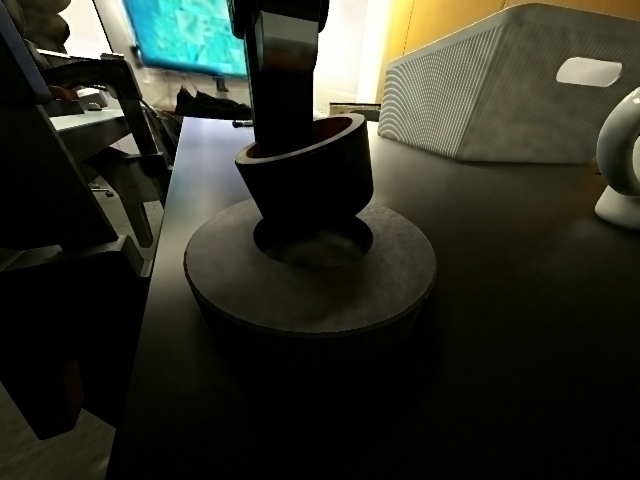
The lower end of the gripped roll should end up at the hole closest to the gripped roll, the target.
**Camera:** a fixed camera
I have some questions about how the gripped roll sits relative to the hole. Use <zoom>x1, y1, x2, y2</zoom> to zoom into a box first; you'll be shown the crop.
<zoom>180, 100, 390, 310</zoom>
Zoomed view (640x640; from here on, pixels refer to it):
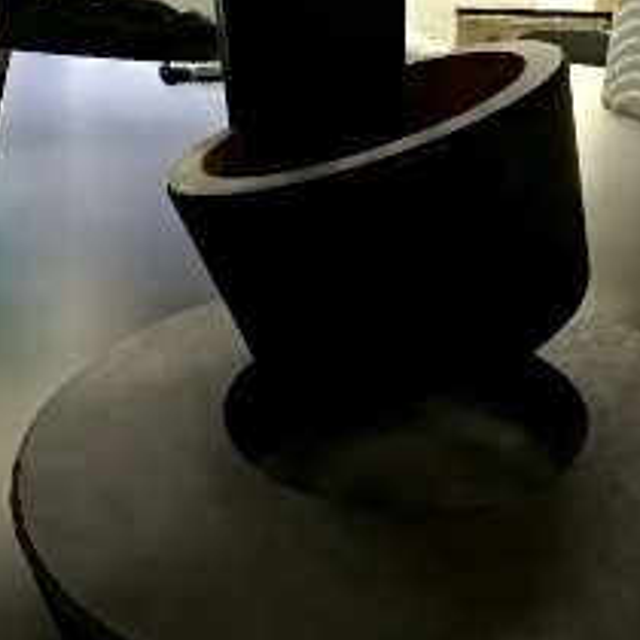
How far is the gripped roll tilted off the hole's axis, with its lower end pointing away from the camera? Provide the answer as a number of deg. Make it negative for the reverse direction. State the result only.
7
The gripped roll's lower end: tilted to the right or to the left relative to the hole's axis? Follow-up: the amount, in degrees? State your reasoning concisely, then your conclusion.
Lower end at (416, 301)
20 mm back along its center line: (372, 157)
If it were straight, that would be at (423, 147)
The difference has a component of 50.1 px to the left
At about 8.24 px/mm, that's 50.1 / 8.24 = 6.1 mm
Its top leans asin(6.1 / 20) = 18° that way, so its lower end points to the right
Final answer: 18° right
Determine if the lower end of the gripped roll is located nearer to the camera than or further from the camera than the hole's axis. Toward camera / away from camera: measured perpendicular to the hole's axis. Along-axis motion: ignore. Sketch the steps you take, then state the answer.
Lower end at (416, 301), hole at (408, 394)
Gap along the axis ≈ 9.3 mm
Pushed straight in, it lands at (414, 360)
Its miss has a component of 33.3 px further from the camera
Scale that way ≈ 3.38 px/mm
Offset = 33.3 / 3.38 = 9.9 mm
Final answer: further
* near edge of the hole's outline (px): (403, 513)
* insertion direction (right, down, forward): [-0.05, 0.83, 0.55]
